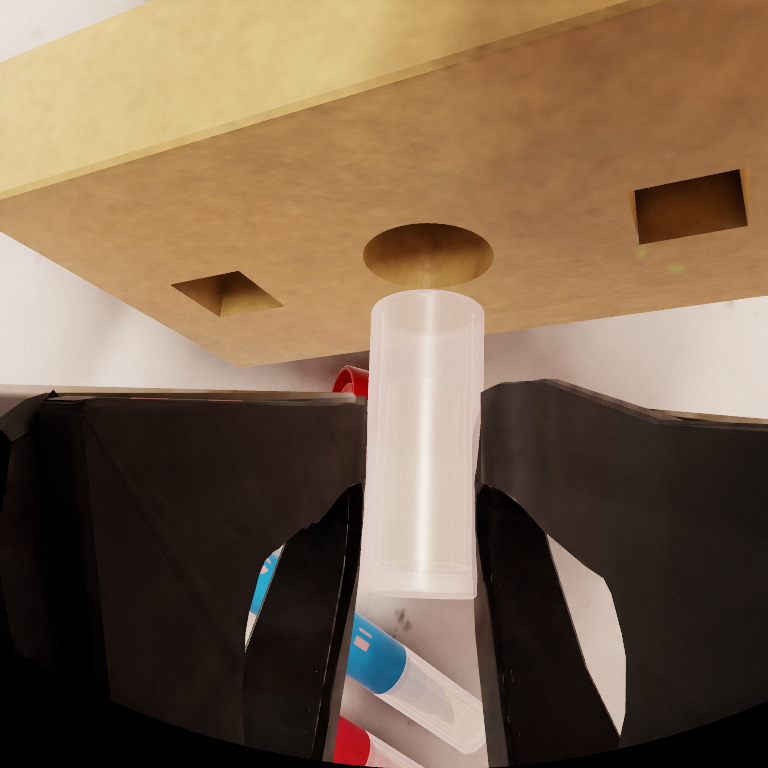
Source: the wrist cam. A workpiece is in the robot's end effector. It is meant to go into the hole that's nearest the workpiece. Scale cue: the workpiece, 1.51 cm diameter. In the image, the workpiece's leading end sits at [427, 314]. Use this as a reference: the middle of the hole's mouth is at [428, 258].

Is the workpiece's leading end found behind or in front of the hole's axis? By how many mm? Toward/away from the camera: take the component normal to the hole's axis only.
in front, 6.5 mm

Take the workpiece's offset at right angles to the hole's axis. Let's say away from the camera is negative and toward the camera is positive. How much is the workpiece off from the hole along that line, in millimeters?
+6.5 mm

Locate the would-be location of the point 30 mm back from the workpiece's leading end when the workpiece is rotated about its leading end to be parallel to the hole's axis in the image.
[423, 540]

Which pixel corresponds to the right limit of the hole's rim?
[493, 259]

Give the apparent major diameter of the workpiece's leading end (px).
112 px

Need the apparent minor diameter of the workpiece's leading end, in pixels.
47 px

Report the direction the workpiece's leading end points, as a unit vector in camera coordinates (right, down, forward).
[0.04, -0.94, 0.32]

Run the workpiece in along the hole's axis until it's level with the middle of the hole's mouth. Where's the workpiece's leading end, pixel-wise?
[429, 235]

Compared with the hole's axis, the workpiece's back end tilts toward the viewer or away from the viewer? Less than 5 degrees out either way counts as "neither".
neither
